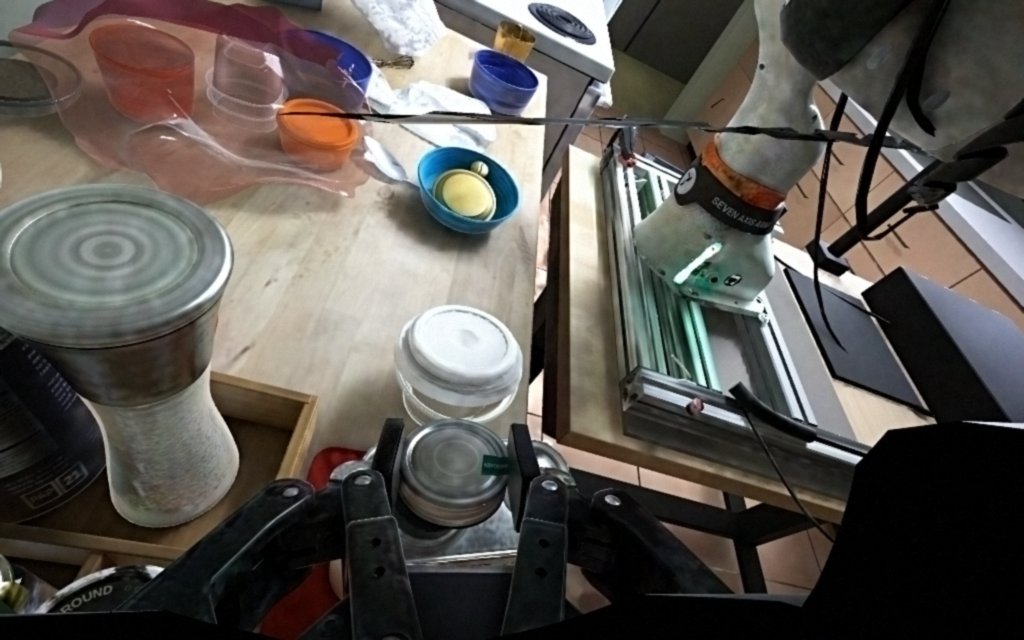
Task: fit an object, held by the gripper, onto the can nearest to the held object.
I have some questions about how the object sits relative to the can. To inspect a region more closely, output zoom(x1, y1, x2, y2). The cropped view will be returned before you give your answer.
zoom(300, 350, 590, 640)
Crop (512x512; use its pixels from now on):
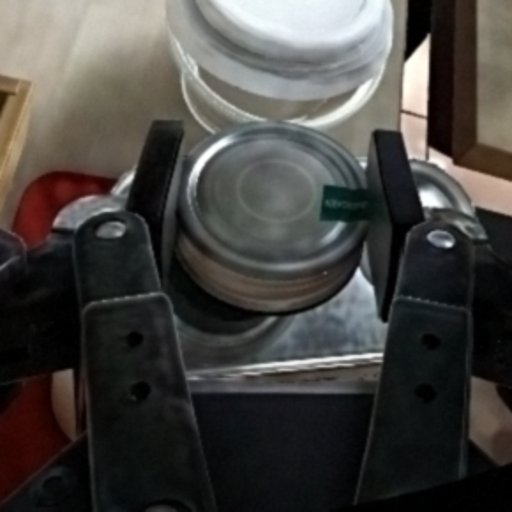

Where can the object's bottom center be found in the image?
[269, 229]

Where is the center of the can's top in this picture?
[234, 245]

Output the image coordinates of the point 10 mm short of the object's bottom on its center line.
[274, 198]

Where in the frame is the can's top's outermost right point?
[302, 255]

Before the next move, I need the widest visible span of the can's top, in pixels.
146

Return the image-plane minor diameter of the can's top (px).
139

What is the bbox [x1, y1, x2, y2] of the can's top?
[161, 177, 301, 321]

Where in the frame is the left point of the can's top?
[162, 235]

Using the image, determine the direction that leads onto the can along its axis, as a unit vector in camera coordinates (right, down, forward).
[-0.39, 0.59, 0.70]

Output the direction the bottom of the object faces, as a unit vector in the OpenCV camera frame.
[-0.19, 0.84, 0.50]

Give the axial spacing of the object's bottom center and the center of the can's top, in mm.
40.8

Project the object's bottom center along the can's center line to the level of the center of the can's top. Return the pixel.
[221, 285]

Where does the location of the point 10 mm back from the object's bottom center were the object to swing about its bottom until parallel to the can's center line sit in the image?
[283, 213]

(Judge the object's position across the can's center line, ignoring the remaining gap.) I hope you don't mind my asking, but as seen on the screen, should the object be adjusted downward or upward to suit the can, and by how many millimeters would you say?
Upward, 10.6 mm

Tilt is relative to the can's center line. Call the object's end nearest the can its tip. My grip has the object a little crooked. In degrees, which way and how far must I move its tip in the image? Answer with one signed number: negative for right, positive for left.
11°

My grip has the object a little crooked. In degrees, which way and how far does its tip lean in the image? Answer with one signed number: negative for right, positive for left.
-11°

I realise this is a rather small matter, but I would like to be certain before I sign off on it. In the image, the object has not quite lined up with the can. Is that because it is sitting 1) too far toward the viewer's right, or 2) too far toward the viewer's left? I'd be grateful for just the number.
2

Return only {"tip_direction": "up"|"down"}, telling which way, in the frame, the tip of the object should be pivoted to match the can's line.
{"tip_direction": "up"}

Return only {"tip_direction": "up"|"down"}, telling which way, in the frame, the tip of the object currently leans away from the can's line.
{"tip_direction": "down"}
